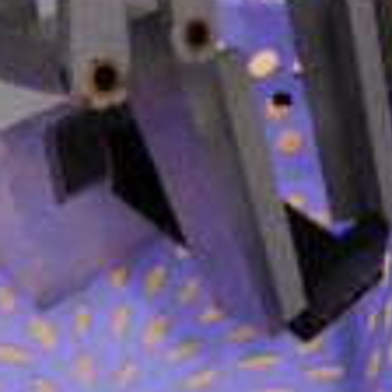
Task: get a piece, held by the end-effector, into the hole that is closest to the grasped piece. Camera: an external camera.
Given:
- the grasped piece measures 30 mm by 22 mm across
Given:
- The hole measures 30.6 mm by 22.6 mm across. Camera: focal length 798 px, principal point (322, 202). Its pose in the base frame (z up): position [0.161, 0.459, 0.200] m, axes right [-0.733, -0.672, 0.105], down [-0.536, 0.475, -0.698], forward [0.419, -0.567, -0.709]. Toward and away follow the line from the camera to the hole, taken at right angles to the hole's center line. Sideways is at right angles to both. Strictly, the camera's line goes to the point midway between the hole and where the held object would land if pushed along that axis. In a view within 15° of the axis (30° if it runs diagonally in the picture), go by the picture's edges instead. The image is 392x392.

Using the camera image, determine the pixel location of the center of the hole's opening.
(109, 138)

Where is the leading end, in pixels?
(148, 141)

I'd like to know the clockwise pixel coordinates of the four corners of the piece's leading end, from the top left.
(98, 133), (186, 87), (191, 147), (110, 194)

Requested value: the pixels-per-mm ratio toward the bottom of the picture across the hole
3.7

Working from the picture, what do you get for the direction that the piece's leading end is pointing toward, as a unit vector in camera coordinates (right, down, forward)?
[-0.73, -0.48, 0.48]

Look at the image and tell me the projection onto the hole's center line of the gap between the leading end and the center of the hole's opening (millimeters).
1.4 mm

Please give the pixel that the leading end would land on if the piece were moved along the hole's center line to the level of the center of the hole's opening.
(145, 138)

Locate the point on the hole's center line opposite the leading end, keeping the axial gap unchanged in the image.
(112, 141)

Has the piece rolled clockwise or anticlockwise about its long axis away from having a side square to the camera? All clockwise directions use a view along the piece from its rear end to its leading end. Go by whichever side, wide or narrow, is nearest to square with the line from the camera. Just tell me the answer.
Clockwise

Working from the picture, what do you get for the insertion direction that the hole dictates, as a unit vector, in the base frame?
[1.00, 0.00, 0.00]

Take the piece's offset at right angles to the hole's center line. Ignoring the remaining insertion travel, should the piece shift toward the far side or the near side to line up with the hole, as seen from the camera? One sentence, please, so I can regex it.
It should shift toward the near side.

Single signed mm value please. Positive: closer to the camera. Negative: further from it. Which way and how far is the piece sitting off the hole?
-11.8

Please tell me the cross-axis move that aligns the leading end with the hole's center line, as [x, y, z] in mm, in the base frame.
[0.0, 11.7, 6.5]

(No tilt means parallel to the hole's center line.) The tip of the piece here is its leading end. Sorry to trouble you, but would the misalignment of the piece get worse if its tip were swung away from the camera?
Yes

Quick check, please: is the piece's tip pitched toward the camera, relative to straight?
No

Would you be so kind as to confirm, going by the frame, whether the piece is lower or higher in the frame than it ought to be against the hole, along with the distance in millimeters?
Higher, 6.2 mm

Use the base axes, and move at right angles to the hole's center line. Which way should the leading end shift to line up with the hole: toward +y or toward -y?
+y

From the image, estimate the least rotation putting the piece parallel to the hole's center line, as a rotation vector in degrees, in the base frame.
[0, -5, 0]

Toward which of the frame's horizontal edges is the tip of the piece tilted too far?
Toward the bottom edge
